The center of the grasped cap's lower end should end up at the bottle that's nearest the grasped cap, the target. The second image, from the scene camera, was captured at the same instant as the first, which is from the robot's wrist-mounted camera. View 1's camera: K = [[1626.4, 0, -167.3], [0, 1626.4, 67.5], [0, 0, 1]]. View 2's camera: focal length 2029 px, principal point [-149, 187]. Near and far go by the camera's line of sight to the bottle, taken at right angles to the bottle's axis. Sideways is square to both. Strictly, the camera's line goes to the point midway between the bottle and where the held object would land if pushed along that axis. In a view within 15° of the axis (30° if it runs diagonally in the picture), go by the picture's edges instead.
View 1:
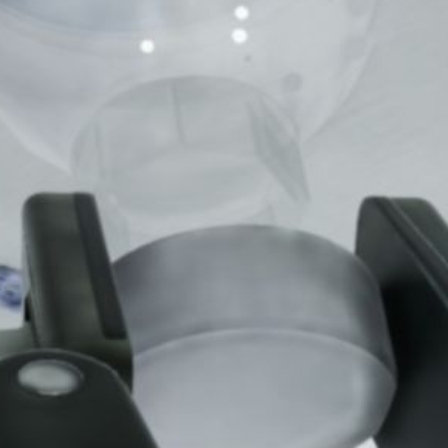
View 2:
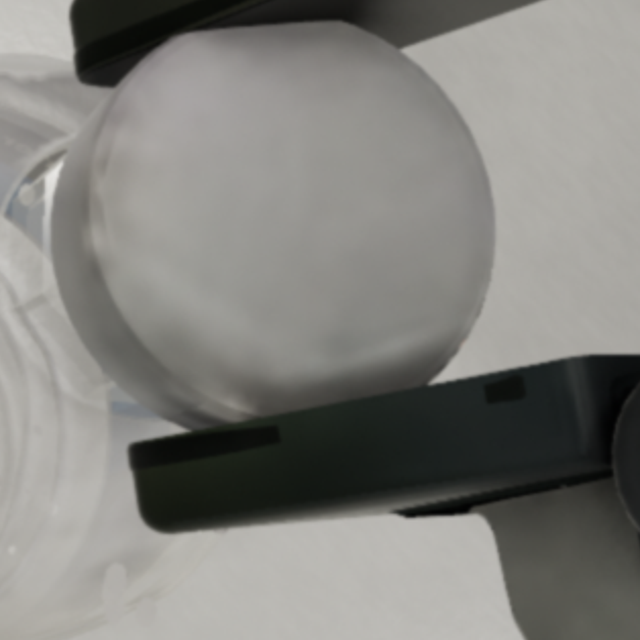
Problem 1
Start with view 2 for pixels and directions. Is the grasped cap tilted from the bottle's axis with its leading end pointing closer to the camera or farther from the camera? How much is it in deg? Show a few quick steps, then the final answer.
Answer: If it were straight, the grasped cap would be seen about 28° from end-on
It's seen about 21° from end-on
Its back end leans 28 - 21 = 7° closer to the camera, so its leading end points farther from the camera
=> Farther, 7°
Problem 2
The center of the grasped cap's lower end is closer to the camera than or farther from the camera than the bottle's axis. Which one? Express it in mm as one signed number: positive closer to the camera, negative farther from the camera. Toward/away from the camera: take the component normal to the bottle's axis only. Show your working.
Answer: View 2: leading end at [241, 244], bottle at [178, 248]
View 1: leading end at [226, 305], bottle at [193, 218]
Let g be the gap along the axis, d the offset away from view 2's camera, and s the offset downward in view 2
s ≈ 1.9 mm
In view 2 it looks 4.3 mm out along the axis: 0.44 g + 0.9 d - 0.01 s = 4.3
In view 1 it looks 9.0 mm out along the axis: 0.74 g - 0.66 d - 0.11 s = 9.0
Solving: g = 11.6 mm, d = -0.9 mm
=> 0.9
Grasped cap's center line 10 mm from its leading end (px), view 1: [238, 393]
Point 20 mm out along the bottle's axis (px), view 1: [215, 371]
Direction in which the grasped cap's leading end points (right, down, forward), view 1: [0.04, -0.75, 0.65]
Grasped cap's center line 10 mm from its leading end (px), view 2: [287, 216]
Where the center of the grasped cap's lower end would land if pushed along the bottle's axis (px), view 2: [180, 275]
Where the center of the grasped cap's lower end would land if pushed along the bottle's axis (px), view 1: [213, 219]
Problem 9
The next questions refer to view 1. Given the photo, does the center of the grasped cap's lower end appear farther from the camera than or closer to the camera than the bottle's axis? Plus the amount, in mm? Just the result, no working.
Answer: Farther, 0.6 mm
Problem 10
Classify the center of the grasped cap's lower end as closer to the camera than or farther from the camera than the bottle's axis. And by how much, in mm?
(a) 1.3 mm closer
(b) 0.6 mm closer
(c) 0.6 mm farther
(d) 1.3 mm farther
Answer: c
